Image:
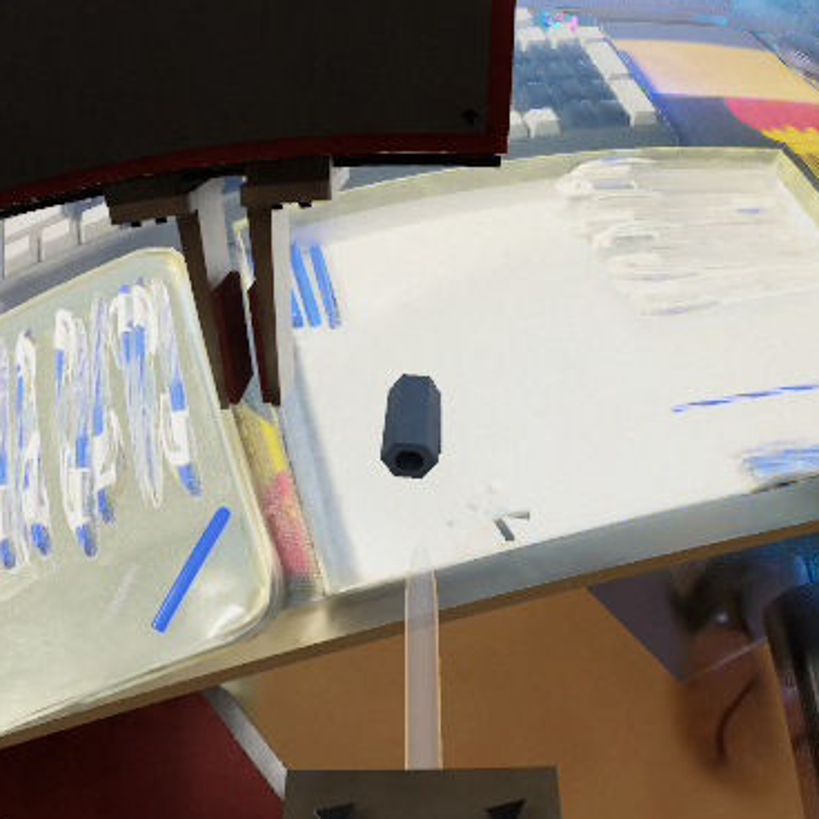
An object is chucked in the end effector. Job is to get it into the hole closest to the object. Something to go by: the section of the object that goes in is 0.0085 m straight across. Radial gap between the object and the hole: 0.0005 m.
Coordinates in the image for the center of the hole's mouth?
(409, 461)
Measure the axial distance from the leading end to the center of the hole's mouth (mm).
36.5
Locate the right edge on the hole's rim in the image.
(423, 462)
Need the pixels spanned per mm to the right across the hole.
3.1
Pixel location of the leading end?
(420, 546)
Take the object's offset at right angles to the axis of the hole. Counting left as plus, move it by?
5.2 mm
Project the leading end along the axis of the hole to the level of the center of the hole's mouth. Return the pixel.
(425, 457)
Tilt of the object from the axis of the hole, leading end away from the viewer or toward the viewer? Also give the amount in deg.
1° away
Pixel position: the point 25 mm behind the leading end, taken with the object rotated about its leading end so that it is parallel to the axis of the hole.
(416, 619)
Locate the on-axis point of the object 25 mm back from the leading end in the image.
(421, 619)
